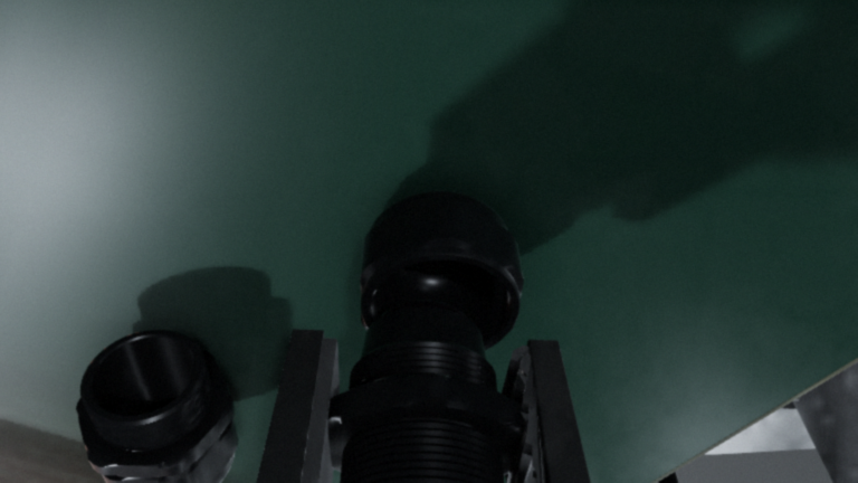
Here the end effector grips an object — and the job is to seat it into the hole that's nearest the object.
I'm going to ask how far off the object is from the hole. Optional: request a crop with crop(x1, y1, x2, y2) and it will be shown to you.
crop(330, 153, 660, 483)
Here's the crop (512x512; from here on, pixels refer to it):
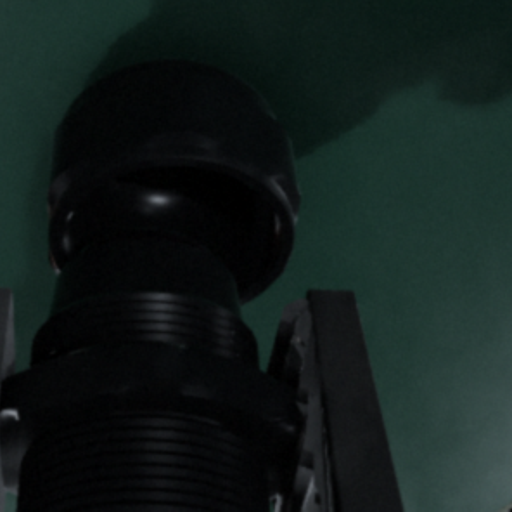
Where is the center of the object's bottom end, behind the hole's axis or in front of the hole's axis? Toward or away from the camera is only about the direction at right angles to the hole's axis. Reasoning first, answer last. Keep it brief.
Leading end at [145, 266], hole at [172, 246]
Gap along the axis ≈ 2.7 mm
Pushed straight in, it lands at [145, 253]
Its miss has a component of 6.4 px away from the viewer
Scale that way ≈ 4.36 px/mm
Offset = 6.4 / 4.36 = 1.5 mm
So: behind
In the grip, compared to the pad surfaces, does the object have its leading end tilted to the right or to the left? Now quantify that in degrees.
0 deg
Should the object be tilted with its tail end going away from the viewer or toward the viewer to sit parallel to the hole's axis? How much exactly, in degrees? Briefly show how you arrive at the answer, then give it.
If it were straight, the object would be seen about 49° from end-on
It's seen about 56° from end-on
Its tail end leans 56 - 49 = 7° away from the viewer, so its leading end points toward the viewer
So: 7 deg toward
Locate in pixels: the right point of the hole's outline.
[279, 243]
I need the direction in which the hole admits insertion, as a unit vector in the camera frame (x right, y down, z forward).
[-0.01, -0.67, 0.74]
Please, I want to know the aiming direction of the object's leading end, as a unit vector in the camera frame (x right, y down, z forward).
[0.00, -0.75, 0.66]
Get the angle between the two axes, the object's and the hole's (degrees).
7
